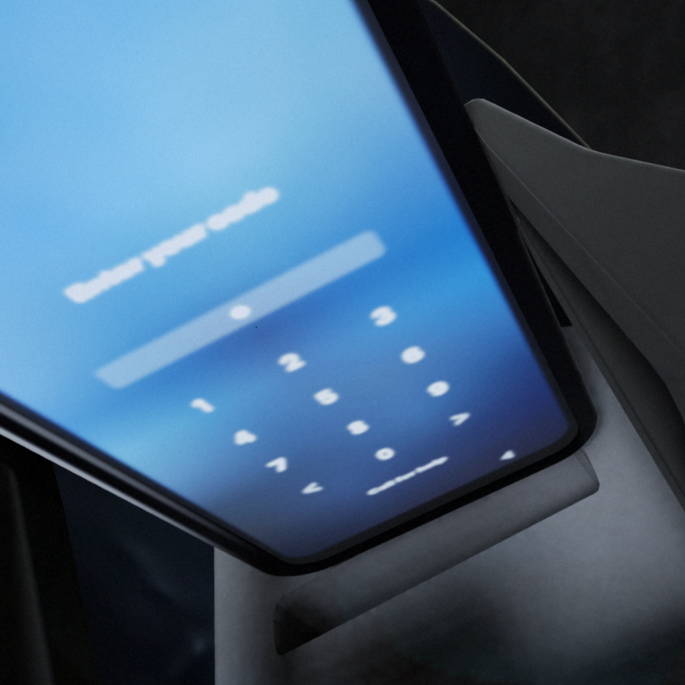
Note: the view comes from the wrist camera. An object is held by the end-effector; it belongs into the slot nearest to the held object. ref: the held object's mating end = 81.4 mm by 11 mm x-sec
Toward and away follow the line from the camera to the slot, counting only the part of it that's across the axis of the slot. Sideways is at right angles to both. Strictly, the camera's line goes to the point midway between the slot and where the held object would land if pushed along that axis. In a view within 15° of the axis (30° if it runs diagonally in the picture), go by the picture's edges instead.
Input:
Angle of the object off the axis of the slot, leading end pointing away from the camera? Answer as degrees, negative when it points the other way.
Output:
14
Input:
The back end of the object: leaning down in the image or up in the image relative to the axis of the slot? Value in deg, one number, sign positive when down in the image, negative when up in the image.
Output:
0
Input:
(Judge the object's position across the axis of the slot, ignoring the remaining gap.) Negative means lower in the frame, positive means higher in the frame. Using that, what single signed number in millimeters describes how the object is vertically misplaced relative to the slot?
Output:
+10.5 mm
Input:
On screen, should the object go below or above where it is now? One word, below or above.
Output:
below
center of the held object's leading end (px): [438, 497]
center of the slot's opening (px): [425, 549]
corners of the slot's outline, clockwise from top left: [271, 600], [578, 436], [603, 488], [275, 658]
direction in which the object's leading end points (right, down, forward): [0.37, 0.52, 0.77]
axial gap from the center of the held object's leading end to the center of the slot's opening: 5.6 mm
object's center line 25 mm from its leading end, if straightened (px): [380, 441]
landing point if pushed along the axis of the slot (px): [449, 508]
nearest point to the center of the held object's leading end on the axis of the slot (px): [412, 538]
